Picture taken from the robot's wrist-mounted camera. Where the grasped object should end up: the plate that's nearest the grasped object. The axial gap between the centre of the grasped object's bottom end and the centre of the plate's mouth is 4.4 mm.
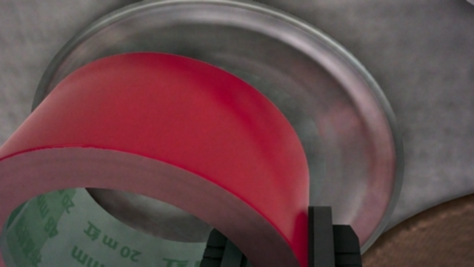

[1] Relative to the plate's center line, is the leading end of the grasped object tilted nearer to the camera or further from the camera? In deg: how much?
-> nearer, 4 deg
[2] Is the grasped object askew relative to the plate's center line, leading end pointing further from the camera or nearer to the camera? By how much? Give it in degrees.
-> nearer, 4 deg
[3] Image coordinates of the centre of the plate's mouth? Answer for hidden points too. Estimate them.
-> (211, 181)
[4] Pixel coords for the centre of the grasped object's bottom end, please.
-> (171, 175)
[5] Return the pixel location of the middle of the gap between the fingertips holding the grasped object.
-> (284, 243)
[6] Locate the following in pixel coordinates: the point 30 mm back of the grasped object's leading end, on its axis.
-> (147, 239)
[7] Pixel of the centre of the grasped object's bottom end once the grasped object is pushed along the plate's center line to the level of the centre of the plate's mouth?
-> (174, 168)
